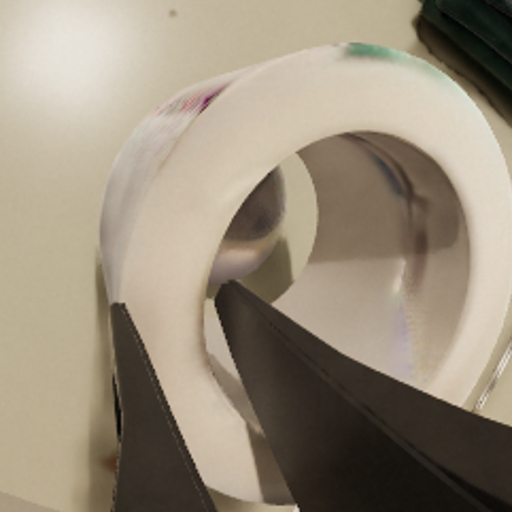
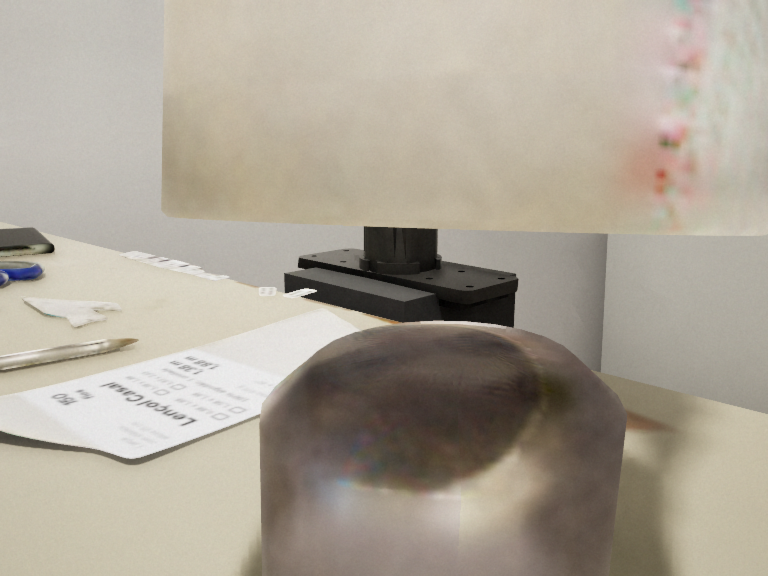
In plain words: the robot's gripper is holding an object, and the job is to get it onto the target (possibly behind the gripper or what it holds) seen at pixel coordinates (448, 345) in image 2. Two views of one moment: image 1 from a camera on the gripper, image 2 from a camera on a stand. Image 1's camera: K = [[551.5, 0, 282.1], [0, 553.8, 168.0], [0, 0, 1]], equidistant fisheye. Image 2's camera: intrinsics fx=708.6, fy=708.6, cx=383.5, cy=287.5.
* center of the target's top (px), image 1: [221, 203]
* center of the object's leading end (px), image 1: [235, 225]
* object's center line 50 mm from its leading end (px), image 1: [282, 253]
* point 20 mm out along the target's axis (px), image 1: [234, 204]
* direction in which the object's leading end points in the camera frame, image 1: [-0.38, -0.09, 0.92]
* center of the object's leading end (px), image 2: [461, 224]
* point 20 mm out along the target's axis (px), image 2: [450, 246]
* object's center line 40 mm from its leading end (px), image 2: [470, 21]
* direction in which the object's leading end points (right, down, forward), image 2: [-0.03, 0.99, 0.10]
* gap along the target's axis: 23.4 mm
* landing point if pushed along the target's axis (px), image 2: [458, 333]
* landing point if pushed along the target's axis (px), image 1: [220, 222]
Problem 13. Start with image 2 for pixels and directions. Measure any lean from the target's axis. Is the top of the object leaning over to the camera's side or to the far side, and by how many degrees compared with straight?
To the far side, 7 degrees.
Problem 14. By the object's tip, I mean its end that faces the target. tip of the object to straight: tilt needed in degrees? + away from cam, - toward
+7°
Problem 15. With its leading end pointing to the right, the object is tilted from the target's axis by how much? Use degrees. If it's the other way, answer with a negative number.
-1
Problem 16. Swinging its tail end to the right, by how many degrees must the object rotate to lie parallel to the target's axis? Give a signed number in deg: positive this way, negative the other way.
-1
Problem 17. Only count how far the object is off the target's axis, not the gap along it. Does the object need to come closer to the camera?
Yes.
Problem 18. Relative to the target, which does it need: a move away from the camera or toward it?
toward
